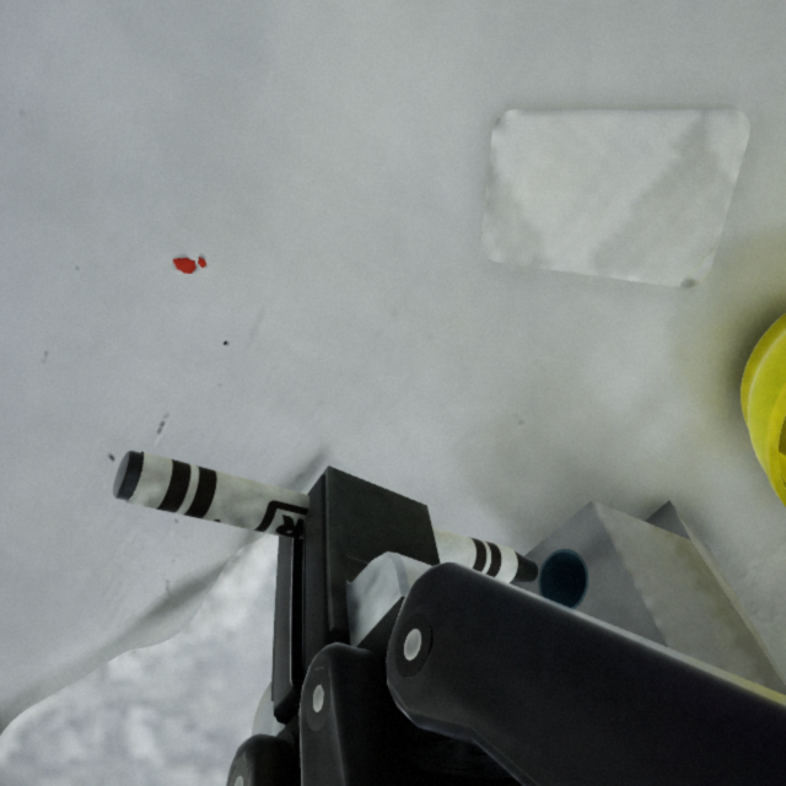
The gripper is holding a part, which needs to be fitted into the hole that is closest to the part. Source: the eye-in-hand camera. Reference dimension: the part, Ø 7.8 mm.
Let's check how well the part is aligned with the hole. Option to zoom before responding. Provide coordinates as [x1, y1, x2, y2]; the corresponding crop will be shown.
[430, 430, 660, 660]
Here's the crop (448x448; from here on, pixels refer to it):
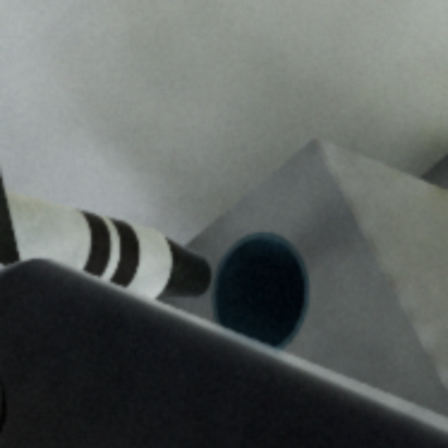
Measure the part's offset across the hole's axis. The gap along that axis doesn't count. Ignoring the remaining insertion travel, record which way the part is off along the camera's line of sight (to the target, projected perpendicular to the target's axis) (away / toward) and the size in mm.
Away, 3 mm
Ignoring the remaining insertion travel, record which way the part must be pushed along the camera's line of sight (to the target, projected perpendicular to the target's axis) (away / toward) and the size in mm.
Toward, 3 mm
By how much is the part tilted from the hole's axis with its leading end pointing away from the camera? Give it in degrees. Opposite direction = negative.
0
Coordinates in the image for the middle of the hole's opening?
(258, 293)
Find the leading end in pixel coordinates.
(199, 277)
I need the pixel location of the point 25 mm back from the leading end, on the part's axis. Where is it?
(31, 237)
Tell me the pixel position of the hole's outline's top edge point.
(270, 238)
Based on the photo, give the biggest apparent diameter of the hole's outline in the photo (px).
114 px
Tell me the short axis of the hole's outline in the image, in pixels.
88 px
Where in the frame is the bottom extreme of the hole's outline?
(246, 349)
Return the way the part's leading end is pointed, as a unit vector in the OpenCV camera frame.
[0.80, 0.31, 0.51]
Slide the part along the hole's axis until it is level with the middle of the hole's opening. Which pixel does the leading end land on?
(236, 288)
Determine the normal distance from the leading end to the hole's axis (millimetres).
3 mm
